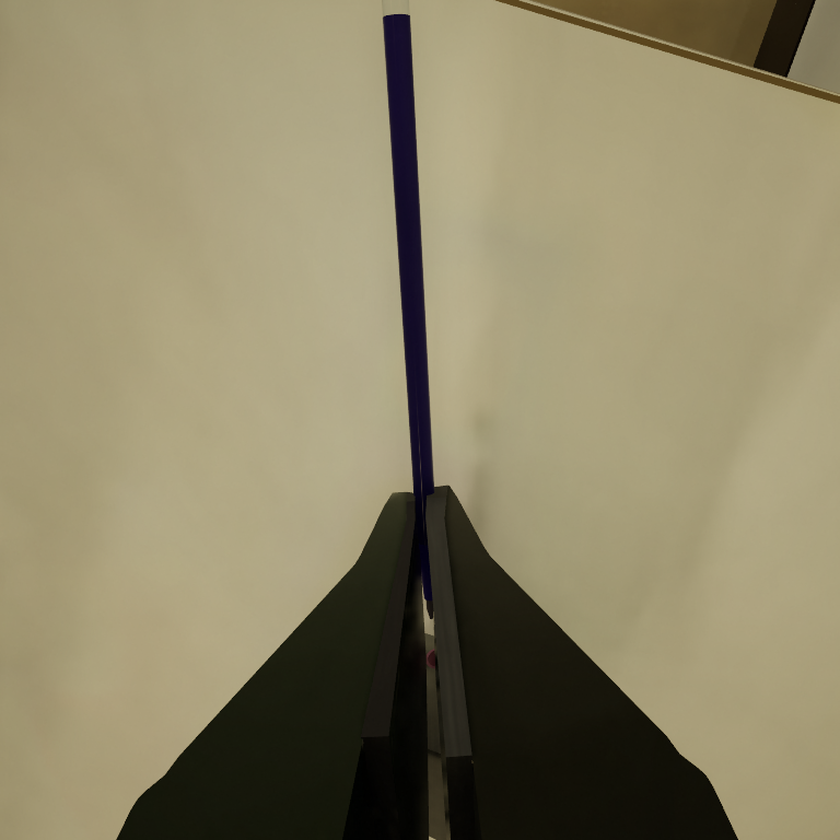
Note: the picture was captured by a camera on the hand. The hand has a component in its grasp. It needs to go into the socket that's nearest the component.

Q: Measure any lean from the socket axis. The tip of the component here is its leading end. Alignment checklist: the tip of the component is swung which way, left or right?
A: left

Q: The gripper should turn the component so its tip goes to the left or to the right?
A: So the tip goes to the right.

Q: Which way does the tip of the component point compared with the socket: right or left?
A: Left

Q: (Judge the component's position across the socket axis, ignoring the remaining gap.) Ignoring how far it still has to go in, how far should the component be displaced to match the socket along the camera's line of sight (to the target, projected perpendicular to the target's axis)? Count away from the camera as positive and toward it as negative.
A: -3 mm
